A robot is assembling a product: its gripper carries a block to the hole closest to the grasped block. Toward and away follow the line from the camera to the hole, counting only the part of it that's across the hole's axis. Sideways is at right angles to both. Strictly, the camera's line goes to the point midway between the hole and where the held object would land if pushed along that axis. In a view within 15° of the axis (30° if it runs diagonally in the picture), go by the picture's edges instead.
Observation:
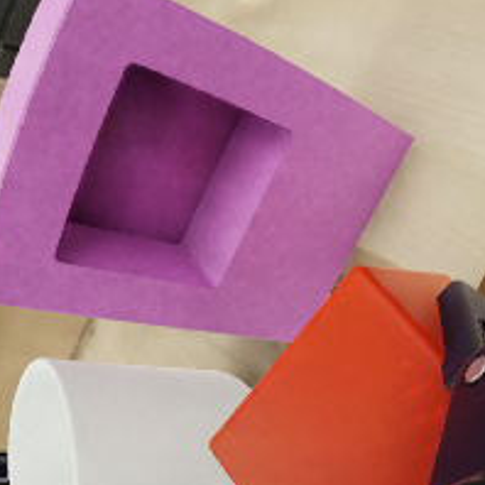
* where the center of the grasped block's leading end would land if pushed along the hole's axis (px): (227, 241)
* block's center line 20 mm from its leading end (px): (392, 415)
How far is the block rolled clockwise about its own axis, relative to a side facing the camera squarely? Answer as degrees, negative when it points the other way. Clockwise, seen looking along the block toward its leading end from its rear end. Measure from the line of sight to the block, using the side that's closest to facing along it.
-25.2
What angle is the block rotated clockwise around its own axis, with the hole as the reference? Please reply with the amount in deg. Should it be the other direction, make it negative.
1.0
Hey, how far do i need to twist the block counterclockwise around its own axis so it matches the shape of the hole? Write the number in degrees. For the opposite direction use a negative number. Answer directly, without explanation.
1.0
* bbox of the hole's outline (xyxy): [51, 60, 294, 291]
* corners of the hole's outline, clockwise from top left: (129, 60), (294, 132), (216, 291), (51, 260)
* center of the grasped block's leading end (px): (335, 350)
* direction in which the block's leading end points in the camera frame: [-0.60, -0.70, 0.39]
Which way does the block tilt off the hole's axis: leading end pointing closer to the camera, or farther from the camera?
closer
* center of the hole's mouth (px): (176, 190)
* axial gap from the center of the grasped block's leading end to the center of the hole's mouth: 55.1 mm
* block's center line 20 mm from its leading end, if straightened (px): (391, 405)
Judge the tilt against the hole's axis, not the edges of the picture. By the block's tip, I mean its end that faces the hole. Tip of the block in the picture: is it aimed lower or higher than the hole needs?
higher
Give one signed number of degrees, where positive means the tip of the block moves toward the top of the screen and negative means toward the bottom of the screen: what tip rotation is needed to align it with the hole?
-3.9
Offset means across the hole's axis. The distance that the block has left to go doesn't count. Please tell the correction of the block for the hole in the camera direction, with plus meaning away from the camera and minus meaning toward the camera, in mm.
-25.1 mm
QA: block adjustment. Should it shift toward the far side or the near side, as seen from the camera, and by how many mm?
Near side, 25.1 mm
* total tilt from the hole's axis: 18.3 deg
